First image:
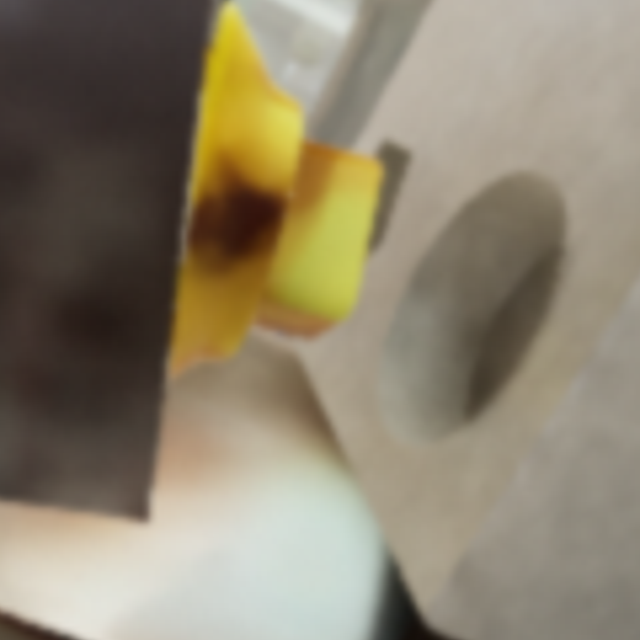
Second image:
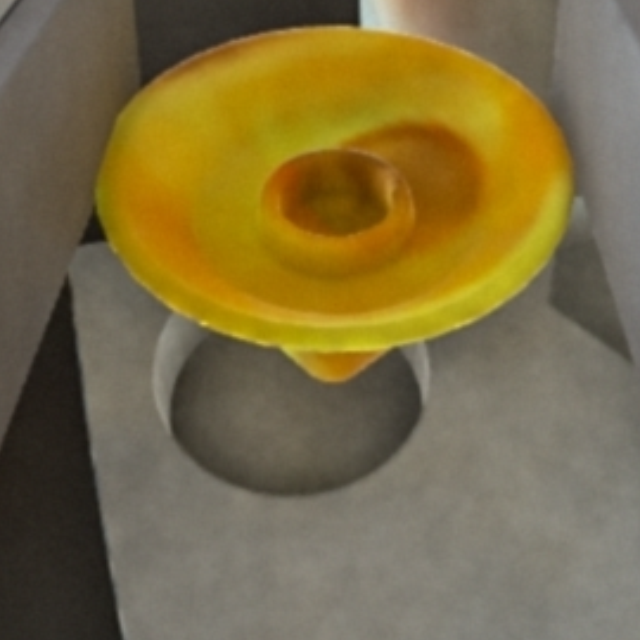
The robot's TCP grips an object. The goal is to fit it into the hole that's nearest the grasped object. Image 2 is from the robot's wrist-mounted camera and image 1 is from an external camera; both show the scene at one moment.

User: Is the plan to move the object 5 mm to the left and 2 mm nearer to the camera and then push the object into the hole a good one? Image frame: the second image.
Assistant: Not yet. Tilt the object's back end 11.4° nearer to the camera, pivoting on its leading end. Then make that move, and push it straight in.
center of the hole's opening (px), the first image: (460, 305)
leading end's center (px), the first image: (346, 255)
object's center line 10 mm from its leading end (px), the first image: (242, 227)
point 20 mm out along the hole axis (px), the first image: (259, 206)
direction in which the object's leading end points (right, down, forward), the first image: [0.96, 0.26, 0.05]
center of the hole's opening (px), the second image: (290, 368)
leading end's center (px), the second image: (336, 299)
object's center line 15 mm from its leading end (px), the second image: (334, 175)
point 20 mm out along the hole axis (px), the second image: (276, 260)
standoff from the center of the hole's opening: 10 mm
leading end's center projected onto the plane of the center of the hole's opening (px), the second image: (338, 348)
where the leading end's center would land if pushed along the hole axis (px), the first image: (436, 299)
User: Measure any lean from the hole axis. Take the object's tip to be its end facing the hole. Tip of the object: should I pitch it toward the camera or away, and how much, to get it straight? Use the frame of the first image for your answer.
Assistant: Away, 4.5°
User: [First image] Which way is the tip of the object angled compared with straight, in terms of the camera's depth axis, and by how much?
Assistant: Toward the camera, 4.5°
